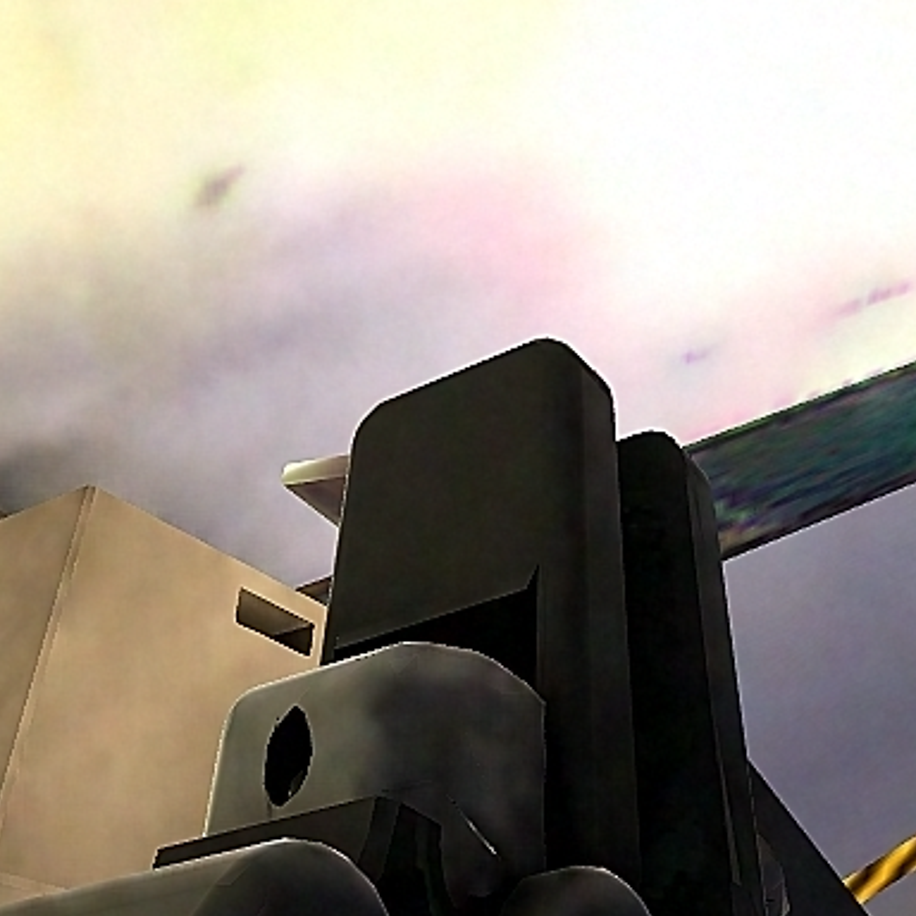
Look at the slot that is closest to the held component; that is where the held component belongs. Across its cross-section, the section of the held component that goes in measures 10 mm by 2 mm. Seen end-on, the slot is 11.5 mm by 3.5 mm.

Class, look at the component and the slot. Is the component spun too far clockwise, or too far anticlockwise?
clockwise

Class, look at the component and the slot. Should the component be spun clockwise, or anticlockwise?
anticlockwise

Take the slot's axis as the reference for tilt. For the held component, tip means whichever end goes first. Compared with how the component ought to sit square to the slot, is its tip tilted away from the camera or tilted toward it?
Away from the camera

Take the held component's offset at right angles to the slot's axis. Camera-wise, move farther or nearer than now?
Farther

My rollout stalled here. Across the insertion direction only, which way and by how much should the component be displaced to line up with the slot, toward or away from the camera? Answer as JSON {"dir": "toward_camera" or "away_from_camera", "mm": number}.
{"dir": "away_from_camera", "mm": 9.1}

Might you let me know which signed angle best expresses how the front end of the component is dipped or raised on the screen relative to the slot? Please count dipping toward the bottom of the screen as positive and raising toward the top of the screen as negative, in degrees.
-8°

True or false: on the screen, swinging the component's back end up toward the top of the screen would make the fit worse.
False

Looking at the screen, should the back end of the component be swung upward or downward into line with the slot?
upward

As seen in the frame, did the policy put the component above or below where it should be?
Above

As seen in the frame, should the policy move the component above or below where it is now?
Below

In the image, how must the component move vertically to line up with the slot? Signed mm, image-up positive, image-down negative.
-9.9 mm
